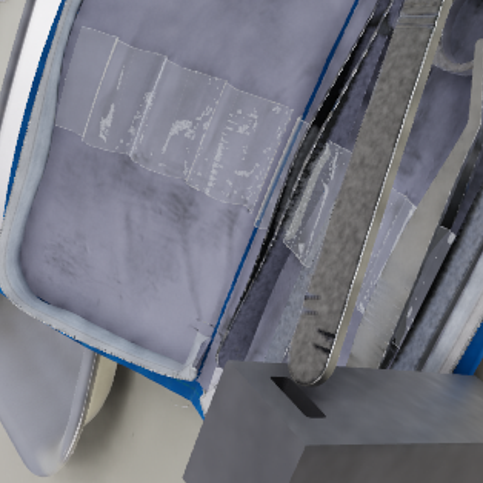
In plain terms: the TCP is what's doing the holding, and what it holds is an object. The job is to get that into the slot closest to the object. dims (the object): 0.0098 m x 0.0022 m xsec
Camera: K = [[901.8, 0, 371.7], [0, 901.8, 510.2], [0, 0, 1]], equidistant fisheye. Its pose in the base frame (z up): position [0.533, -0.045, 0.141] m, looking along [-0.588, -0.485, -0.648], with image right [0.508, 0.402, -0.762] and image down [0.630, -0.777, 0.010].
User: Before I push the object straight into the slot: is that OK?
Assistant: Not yet. Swing the object's back end 7 degrees to the right and 19 degrees nearer to the camera, pivoting on its leading end. Turn it 2 degrees clockwise, as seen from its back end. Then guide it straight in.
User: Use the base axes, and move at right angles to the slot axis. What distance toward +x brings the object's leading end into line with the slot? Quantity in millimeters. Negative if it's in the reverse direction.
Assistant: 0
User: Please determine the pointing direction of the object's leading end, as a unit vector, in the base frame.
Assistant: [0.32, -0.94, 0.11]
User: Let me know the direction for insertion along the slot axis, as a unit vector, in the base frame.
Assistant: [0.00, -1.00, 0.00]
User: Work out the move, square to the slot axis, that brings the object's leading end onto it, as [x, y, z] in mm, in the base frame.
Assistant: [-0.1, 0.0, 0.0]
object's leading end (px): x=303, y=385
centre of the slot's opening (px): x=297, y=396
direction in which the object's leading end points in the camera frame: [-0.30, 0.93, 0.20]
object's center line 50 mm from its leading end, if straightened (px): x=436, y=97
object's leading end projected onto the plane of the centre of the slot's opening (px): x=298, y=397
